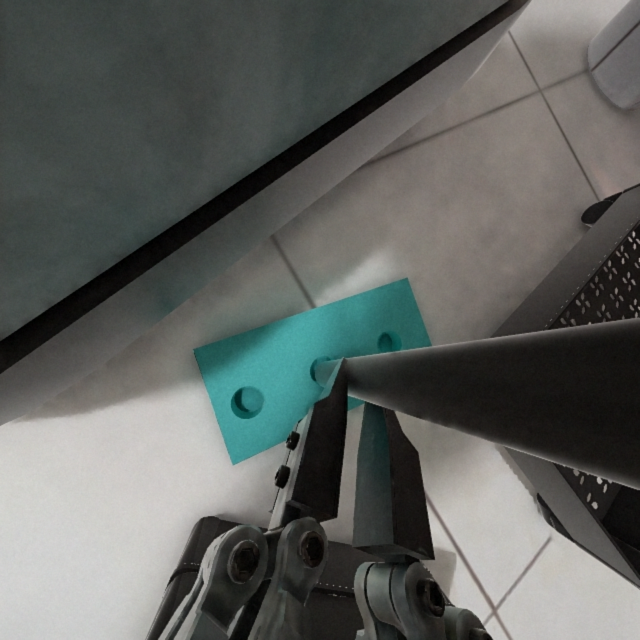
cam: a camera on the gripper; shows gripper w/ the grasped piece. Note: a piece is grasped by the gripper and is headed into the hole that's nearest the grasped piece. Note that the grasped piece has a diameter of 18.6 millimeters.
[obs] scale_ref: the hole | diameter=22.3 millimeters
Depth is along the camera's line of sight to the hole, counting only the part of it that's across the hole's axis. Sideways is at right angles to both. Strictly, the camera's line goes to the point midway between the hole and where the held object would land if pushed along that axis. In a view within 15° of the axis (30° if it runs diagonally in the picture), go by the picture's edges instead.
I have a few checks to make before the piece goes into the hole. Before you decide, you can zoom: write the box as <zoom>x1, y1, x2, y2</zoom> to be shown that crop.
<zoom>270, 320, 370, 420</zoom>
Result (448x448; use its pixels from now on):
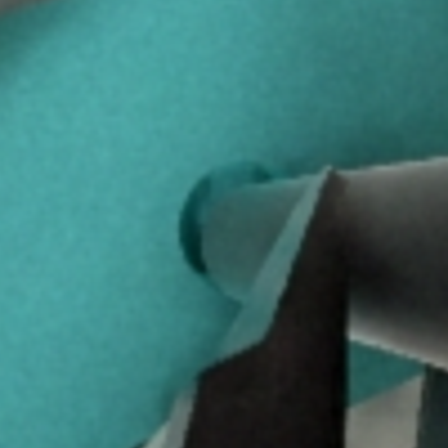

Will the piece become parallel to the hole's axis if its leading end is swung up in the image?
Yes

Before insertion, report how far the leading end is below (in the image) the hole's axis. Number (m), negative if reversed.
+0.0010

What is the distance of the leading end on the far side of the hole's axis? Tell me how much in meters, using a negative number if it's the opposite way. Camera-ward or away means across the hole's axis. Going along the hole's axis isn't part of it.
+0.0009
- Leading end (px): [257, 243]
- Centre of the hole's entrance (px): [244, 227]
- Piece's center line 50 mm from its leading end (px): [376, 253]
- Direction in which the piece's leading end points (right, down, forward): [-0.23, 0.22, 0.95]
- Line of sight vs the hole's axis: 16°

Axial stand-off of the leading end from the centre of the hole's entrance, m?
Can't tell exactly from this far: roughly 0.0000 to 0.0130 m. A closer look would settle it.
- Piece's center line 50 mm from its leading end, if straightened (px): [370, 314]
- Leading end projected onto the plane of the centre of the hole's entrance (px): [245, 235]
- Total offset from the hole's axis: 0.0014 m
